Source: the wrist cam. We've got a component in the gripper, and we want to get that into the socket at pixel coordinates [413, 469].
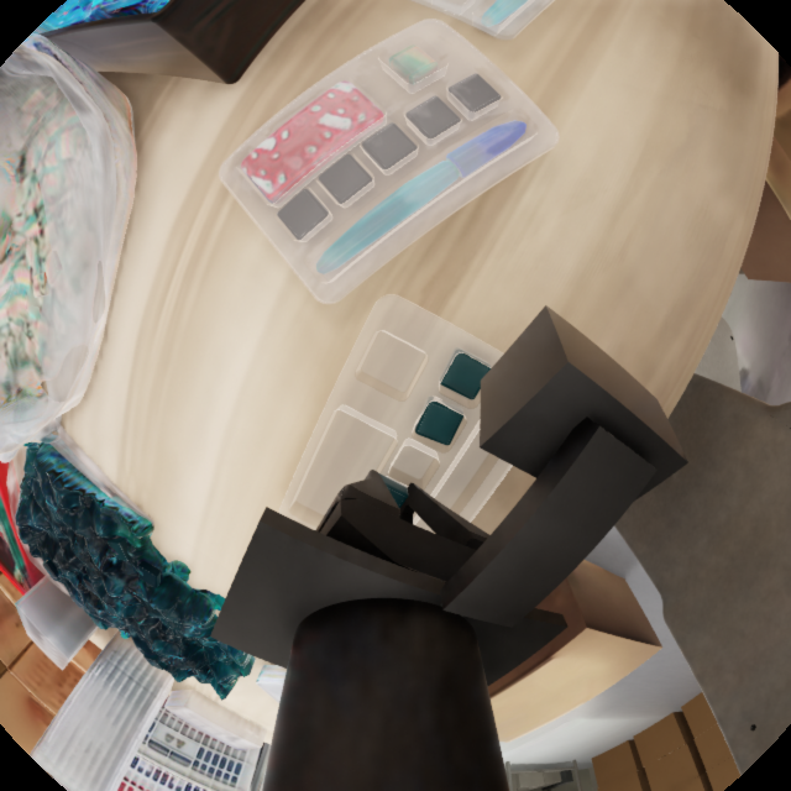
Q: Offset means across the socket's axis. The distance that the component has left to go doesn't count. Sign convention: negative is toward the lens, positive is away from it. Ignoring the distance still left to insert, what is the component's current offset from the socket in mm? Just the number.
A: 15

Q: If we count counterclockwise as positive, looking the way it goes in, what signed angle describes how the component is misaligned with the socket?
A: -3°

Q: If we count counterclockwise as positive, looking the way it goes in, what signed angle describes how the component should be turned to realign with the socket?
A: 3°

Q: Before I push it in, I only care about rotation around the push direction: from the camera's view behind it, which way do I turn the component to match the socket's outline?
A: Counterclockwise

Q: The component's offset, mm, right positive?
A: -14 mm

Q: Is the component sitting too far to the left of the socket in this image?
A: Yes
